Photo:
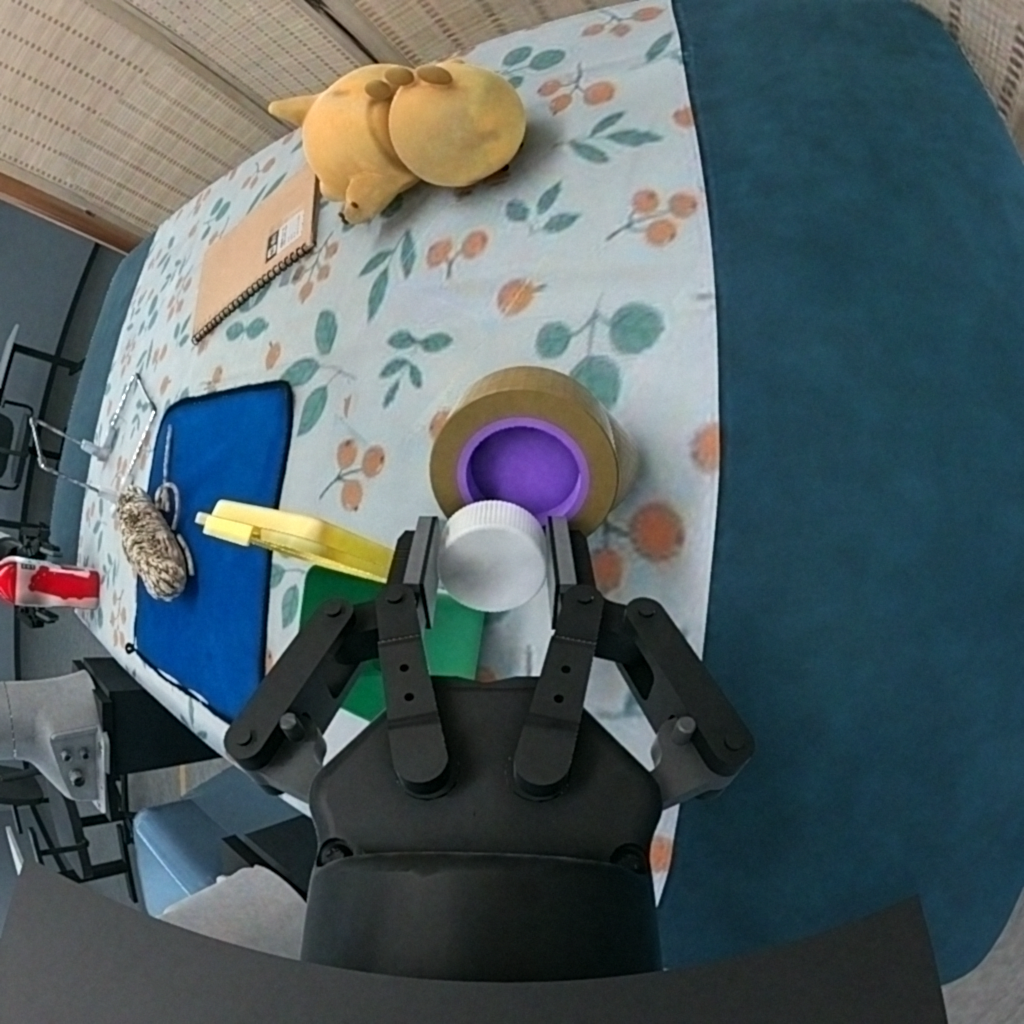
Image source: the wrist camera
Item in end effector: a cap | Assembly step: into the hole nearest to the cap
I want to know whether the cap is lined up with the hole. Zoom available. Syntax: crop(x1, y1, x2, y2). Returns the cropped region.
crop(350, 400, 690, 740)
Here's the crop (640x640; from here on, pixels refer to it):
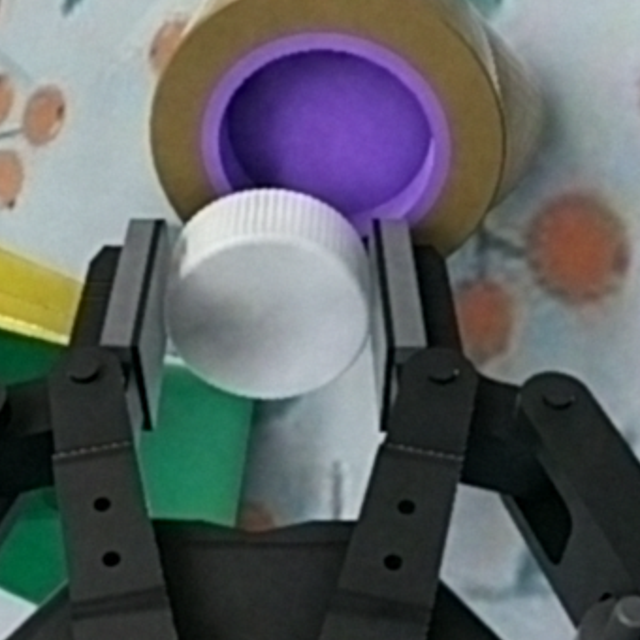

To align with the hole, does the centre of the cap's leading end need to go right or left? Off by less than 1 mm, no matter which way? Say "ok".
right

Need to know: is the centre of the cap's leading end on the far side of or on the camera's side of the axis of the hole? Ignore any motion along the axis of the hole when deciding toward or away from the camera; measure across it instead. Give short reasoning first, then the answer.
Leading end at [269, 274], hole at [324, 150]
Gap along the axis ≈ 2.5 mm
Pushed straight in, it lands at [271, 267]
Its miss has a component of 125.7 px away from the camera
Scale that way ≈ 4.28 px/mm
Offset = 125.7 / 4.28 = 29.4 mm
Answer: far side

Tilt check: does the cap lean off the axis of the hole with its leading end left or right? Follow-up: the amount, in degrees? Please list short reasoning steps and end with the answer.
Leading end at [269, 274]
10 mm back along its center line: [268, 303]
If it were straight, that would be at [263, 303]
The difference has a component of 5.3 px right
At about 5.09 px/mm, that's 5.3 / 5.09 = 1.0 mm
Its rear end leans asin(1.0 / 10) = 6° that way, so its leading end points left
Answer: 6° left
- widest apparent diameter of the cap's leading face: 198 px
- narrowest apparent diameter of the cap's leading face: 161 px
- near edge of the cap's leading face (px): [286, 189]
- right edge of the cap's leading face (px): [367, 288]
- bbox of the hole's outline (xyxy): [218, 49, 433, 241]
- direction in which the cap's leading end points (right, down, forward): [0.00, -0.53, 0.85]
